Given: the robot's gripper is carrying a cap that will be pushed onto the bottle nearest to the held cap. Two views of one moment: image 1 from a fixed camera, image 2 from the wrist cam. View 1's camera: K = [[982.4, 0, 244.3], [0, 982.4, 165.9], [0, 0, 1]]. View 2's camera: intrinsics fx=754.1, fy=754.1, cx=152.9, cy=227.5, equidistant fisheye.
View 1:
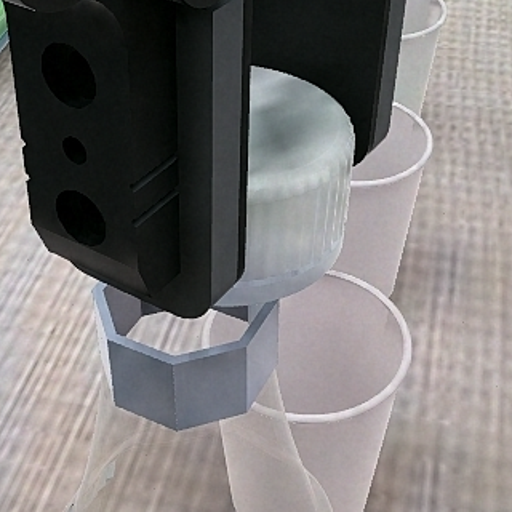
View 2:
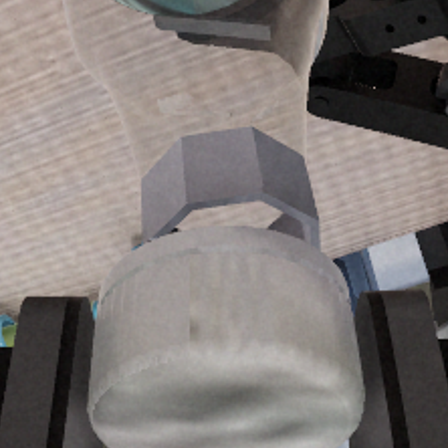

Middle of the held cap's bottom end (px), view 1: (224, 228)
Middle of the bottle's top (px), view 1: (184, 293)
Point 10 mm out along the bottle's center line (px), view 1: (181, 239)
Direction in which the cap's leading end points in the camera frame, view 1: [-0.04, 0.84, 0.55]
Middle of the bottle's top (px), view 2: (235, 258)
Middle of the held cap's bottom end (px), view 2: (223, 309)
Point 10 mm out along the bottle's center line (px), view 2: (242, 316)
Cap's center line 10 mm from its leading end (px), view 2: (225, 377)
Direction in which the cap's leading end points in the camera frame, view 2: [0.03, -0.74, 0.67]
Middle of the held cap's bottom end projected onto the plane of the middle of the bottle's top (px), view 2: (215, 235)
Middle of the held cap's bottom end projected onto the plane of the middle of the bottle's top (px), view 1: (225, 295)
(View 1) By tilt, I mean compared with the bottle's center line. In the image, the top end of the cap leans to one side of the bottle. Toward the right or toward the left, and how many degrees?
Toward the right, 2°
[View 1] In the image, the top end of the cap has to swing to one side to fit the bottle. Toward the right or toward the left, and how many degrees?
Toward the left, 2°
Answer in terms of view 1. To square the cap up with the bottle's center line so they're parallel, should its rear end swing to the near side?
Yes
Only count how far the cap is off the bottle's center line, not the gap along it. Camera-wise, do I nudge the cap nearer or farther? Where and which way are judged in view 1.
farther
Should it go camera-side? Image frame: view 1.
No.
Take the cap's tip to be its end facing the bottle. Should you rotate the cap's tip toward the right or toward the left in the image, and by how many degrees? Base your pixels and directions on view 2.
Toward the left, 4°
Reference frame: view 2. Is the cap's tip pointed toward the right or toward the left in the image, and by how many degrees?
Toward the right, 4°
